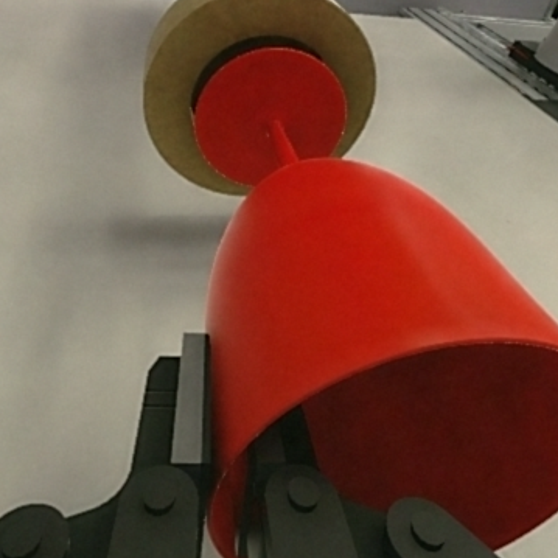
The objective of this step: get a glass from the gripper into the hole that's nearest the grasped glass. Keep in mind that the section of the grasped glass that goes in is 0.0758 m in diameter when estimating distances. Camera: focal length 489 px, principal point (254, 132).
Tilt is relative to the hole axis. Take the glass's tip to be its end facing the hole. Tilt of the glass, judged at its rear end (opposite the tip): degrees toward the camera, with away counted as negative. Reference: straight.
5°
